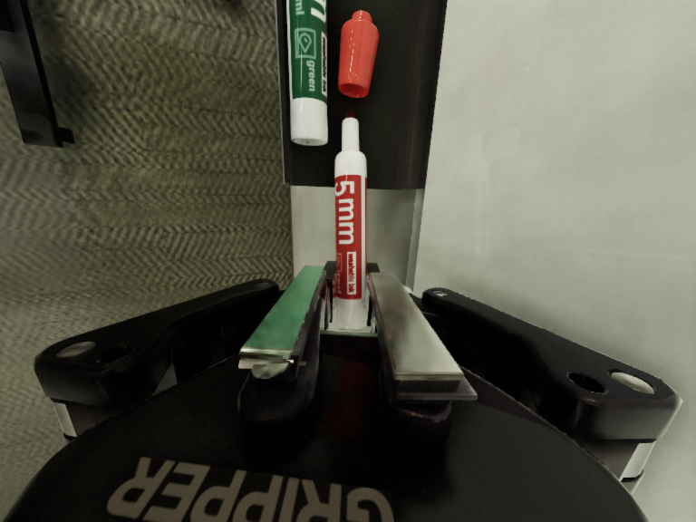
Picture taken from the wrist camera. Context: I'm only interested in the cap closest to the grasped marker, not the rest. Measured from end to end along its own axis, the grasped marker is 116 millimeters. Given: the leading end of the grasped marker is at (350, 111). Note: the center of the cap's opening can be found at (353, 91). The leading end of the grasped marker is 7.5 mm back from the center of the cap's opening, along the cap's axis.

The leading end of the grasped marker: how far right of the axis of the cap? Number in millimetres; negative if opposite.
0
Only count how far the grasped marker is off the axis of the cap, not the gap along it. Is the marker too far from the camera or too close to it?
Too far from the camera, by 5 mm.
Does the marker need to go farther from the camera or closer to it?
Closer to the camera, by 5 mm.
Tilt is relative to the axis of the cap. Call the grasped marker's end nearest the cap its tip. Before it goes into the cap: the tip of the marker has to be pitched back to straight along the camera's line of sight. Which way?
Toward the lens
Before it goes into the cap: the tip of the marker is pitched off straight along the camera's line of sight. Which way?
Away from the lens
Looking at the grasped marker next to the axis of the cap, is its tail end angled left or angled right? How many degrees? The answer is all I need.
right, 7.9 degrees
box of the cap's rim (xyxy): [339, 83, 366, 97]
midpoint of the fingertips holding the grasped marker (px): (351, 277)
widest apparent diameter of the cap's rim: 27 px
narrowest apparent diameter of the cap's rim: 13 px
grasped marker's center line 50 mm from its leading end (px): (351, 207)
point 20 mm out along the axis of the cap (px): (347, 134)
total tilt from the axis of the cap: 12.5 degrees
